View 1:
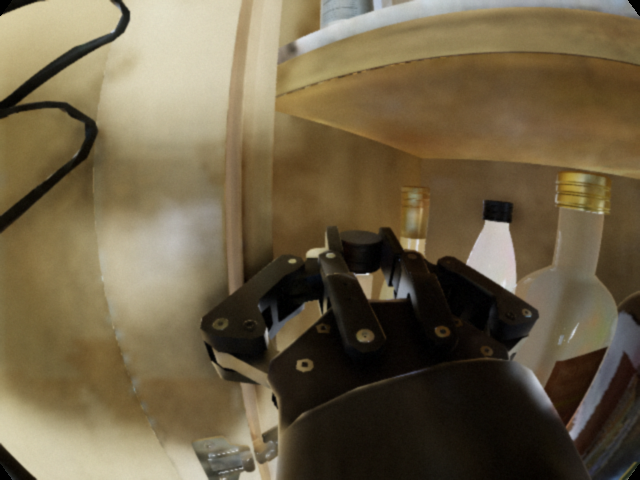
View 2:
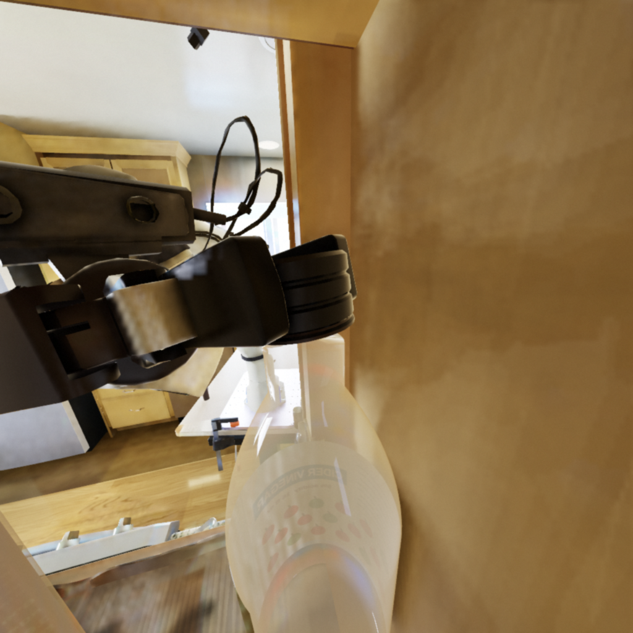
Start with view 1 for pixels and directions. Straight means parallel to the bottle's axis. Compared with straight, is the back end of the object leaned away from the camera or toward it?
Toward the camera

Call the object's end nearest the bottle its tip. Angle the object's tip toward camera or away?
toward

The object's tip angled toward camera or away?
away

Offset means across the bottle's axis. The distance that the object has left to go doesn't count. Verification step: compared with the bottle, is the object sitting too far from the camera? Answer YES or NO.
YES

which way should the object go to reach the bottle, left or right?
left

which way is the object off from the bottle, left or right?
right
